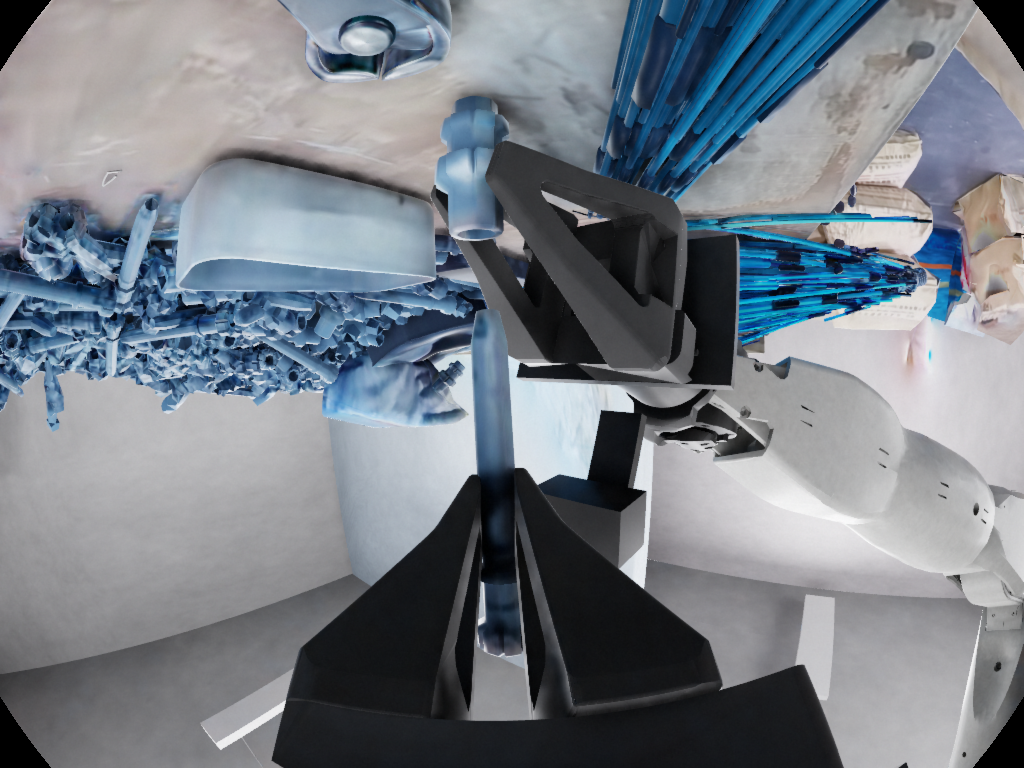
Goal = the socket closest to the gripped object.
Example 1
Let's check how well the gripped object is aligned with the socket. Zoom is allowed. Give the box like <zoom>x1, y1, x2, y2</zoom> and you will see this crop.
<zoom>370, 190, 680, 500</zoom>
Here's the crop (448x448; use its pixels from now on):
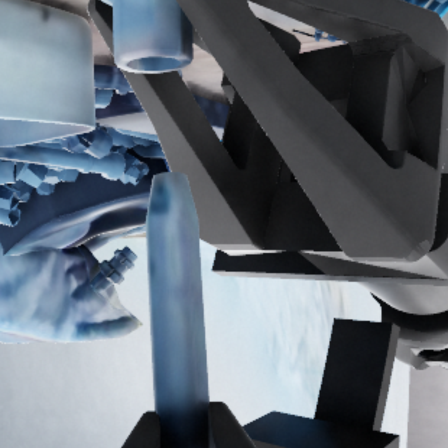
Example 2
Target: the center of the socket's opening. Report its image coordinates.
(153, 63)
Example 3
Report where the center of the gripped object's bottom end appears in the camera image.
(169, 176)
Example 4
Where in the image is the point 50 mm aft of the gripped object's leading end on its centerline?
(184, 431)
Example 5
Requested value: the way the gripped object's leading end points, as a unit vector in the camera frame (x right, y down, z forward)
[-0.06, -0.99, 0.09]
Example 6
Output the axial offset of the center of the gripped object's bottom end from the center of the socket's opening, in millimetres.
22 mm
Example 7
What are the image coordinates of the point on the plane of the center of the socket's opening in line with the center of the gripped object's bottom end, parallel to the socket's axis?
(165, 71)
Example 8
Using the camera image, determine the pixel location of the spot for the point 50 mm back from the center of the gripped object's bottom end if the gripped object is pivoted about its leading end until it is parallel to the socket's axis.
(181, 419)
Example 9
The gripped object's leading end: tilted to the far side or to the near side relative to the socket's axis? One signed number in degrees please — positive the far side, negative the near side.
11
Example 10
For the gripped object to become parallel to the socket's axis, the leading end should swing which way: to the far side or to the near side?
Near side
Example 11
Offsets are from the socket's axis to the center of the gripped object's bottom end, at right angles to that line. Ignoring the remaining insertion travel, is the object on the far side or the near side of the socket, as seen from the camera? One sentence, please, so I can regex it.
It is on the far side.
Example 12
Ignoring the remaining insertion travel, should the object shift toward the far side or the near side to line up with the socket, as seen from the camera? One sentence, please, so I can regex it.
It should shift toward the near side.
